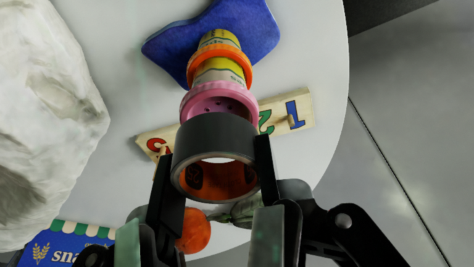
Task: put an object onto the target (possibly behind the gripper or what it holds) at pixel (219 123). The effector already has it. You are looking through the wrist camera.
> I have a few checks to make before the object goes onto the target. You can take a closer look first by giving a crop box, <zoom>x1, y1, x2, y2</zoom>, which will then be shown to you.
<zoom>130, 40, 300, 210</zoom>
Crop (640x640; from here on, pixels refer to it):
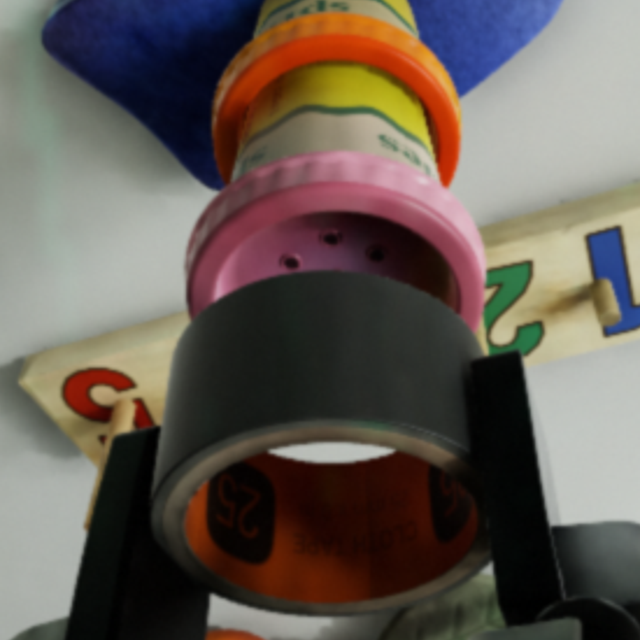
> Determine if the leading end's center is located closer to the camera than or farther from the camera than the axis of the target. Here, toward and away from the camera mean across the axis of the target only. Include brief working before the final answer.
Leading end at [331, 385], target at [335, 312]
Gap along the axis ≈ 20.1 mm
Pushed straight on, it lands at [333, 295]
Its miss has a component of 16.5 px closer to the camera
Scale that way ≈ 4.53 px/mm
Offset = 16.5 / 4.53 = 3.6 mm
Final answer: closer
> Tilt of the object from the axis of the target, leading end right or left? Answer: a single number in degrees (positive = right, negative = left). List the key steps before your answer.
Leading end at [331, 385]
20 mm back along its center line: [331, 496]
If it were straight, that would be at [329, 494]
The difference has a component of 2.6 px right
At about 7.54 px/mm, that's 2.6 / 7.54 = 0.3 mm
Its back end leans asin(0.3 / 20) = 1° that way, so its leading end points left
Final answer: -1
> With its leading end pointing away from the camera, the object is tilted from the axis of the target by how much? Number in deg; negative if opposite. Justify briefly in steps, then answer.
If it were straight, the object would be seen about 47° from end-on
It's seen about 48° from end-on
Its back end leans 48 - 47 = 1° farther from the camera, so its leading end points closer to the camera
Final answer: -1
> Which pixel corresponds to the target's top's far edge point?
[333, 411]
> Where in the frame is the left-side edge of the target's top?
[183, 308]
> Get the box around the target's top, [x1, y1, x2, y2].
[186, 190, 480, 409]
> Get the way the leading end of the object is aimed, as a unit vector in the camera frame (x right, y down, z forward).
[-0.05, -0.72, 0.69]
